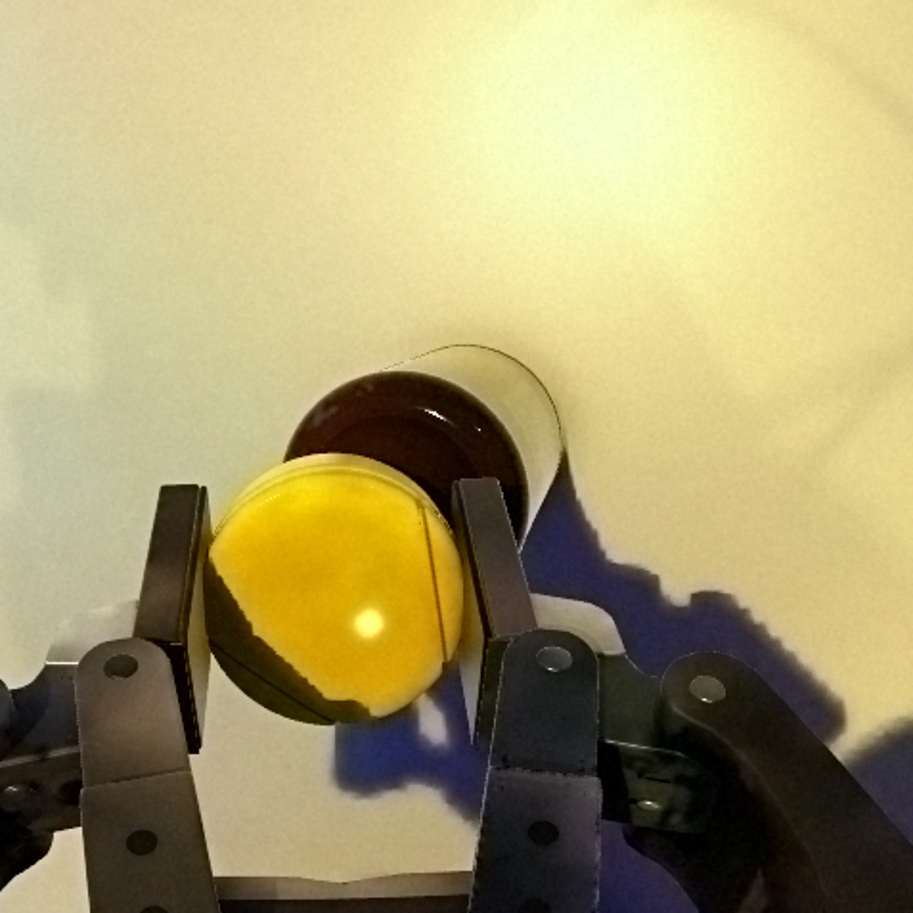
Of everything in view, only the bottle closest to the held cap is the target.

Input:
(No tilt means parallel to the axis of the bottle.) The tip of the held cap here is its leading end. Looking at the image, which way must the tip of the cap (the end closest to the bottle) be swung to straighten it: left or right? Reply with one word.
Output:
right
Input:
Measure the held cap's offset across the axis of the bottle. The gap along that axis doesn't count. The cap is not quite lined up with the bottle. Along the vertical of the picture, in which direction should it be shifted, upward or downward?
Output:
Upward
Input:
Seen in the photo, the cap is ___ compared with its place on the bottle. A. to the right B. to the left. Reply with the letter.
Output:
B
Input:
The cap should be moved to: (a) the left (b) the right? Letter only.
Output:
b
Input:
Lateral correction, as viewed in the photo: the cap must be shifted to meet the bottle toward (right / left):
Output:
Right
